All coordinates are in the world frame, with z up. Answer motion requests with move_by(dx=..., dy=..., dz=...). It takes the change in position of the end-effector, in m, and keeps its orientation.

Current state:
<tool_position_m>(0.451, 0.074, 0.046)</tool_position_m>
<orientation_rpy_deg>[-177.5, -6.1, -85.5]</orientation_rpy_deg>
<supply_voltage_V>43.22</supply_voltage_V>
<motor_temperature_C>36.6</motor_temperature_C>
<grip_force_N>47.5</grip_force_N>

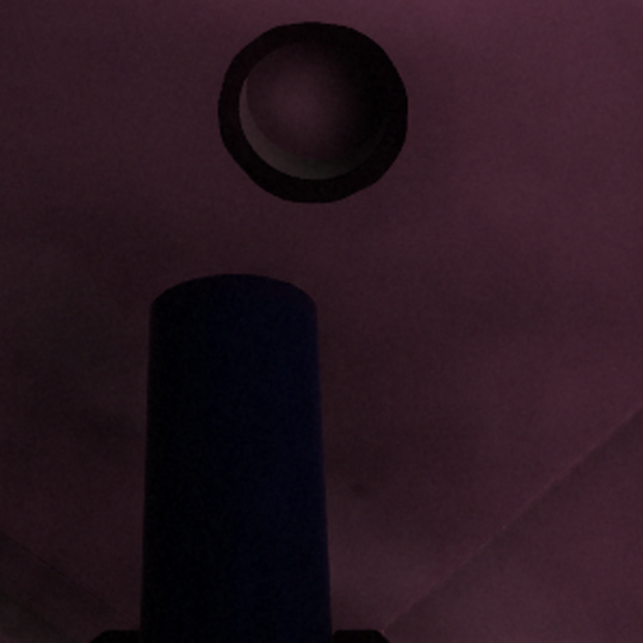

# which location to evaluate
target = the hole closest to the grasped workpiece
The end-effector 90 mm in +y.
move_by(dx=0.000, dy=0.090, dz=0.000)
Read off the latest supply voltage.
43.22 V
